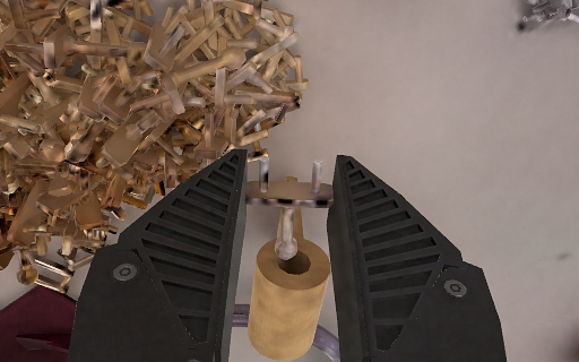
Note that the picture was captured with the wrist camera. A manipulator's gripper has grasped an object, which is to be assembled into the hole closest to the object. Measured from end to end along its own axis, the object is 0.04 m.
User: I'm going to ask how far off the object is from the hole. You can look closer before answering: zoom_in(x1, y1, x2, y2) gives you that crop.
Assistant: zoom_in(220, 170, 350, 300)
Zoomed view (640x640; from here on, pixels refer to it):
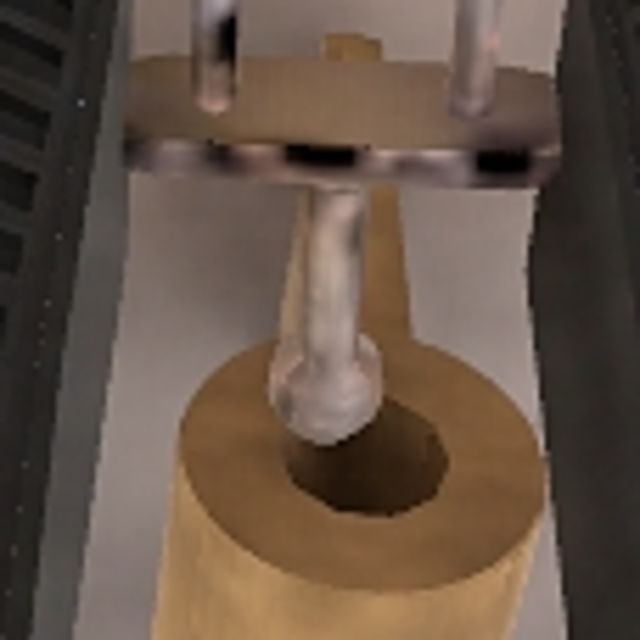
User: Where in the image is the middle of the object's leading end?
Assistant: x=323, y=421
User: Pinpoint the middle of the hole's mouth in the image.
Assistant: x=364, y=453
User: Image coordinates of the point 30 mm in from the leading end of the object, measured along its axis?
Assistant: x=343, y=82
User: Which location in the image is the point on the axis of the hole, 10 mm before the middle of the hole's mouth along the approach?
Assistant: x=384, y=344
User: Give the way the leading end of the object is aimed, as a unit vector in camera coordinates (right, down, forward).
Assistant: [-0.04, 0.77, 0.64]
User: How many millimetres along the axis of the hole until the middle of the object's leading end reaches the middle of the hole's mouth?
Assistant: 2.3 mm
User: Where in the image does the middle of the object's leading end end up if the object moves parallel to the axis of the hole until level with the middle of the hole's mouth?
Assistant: x=319, y=446
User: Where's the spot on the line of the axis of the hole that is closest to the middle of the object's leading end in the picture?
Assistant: x=368, y=428
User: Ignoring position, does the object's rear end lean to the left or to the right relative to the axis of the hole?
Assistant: left
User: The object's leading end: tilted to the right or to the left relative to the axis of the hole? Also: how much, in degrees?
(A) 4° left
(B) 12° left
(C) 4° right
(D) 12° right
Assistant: C
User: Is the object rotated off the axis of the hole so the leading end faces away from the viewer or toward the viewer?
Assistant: away
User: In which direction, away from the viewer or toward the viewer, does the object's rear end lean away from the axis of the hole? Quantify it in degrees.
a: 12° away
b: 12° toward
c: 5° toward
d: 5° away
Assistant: c
